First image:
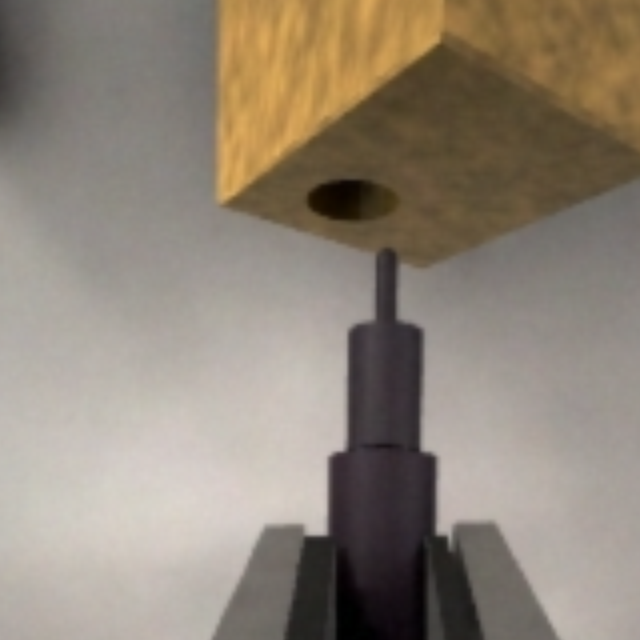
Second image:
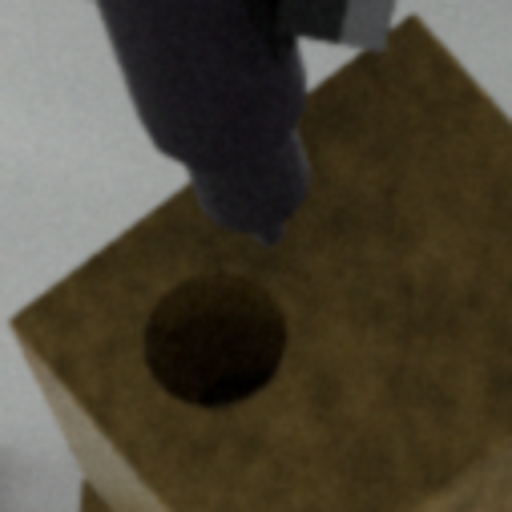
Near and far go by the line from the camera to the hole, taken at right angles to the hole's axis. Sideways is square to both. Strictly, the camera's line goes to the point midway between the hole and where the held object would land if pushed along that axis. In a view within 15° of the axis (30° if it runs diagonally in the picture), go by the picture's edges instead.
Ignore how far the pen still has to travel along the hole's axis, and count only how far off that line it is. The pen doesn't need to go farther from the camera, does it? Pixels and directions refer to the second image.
No, it doesn't.
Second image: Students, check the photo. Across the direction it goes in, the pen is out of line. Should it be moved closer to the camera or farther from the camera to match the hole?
Closer
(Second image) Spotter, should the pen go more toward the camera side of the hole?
Yes
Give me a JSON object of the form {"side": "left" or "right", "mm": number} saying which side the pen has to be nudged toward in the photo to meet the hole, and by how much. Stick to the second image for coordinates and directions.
{"side": "left", "mm": 6}
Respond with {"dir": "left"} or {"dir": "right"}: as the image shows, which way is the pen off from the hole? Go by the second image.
{"dir": "right"}
